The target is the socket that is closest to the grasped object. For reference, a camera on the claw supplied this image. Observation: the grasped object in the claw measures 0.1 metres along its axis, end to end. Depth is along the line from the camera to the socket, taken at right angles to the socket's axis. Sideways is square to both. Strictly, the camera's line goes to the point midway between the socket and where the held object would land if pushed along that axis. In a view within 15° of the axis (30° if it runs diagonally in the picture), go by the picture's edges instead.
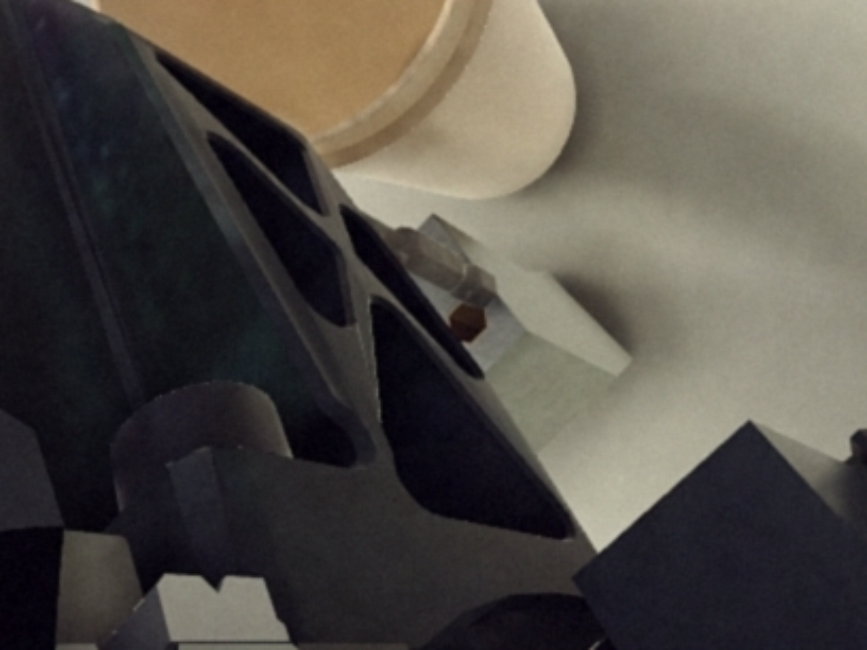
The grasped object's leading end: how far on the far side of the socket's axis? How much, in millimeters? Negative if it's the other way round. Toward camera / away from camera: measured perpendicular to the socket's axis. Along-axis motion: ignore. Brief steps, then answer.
Leading end at (483, 291), socket at (467, 321)
Gap along the axis ≈ 0.5 mm
Pushed straight in, it lands at (484, 292)
Its miss has a component of 2.4 px nearer to the camera
Scale that way ≈ 4.73 px/mm
Offset = 2.4 / 4.73 = 0.5 mm
Answer: -0.5
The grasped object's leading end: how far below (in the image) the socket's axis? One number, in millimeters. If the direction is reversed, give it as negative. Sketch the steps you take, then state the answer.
Leading end at (483, 291), socket at (467, 321)
Gap along the axis ≈ 0.5 mm
Pushed straight in, it lands at (484, 292)
Its miss has a component of 33.3 px toward the top of the picture
Scale that way ≈ 5.72 px/mm
Offset = 33.3 / 5.72 = 5.8 mm
Answer: -5.8
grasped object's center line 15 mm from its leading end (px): (437, 266)
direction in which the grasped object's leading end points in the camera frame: [0.53, 0.32, 0.79]
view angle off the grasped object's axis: 35 degrees
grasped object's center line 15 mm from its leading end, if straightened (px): (437, 266)
